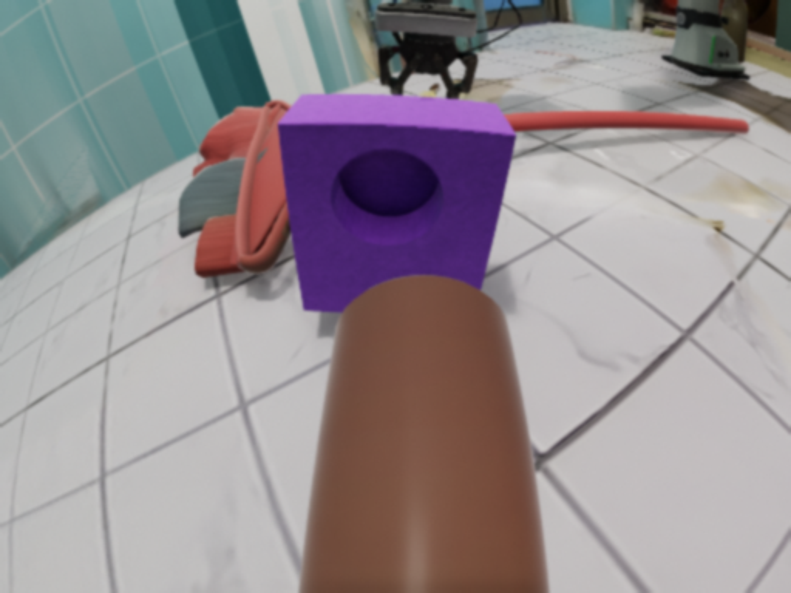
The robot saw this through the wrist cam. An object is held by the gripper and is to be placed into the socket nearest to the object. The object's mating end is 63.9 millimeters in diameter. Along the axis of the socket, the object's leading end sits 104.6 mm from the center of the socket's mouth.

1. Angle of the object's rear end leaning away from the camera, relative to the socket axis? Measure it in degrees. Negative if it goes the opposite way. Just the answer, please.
-0.8

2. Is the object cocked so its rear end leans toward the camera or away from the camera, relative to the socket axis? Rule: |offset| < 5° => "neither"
neither

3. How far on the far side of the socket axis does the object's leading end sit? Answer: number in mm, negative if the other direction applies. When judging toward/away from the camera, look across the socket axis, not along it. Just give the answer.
-5

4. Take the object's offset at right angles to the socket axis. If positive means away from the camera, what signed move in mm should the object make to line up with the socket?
+5 mm

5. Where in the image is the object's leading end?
[422, 336]

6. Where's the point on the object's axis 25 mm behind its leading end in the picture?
[423, 393]

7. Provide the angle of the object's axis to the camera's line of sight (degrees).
49.4°

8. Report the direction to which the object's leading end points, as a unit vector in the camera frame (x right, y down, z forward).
[0.03, -0.69, 0.72]

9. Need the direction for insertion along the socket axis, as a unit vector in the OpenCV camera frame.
[0.02, -0.70, 0.71]

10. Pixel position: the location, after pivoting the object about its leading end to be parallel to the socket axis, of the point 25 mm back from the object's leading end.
[423, 393]
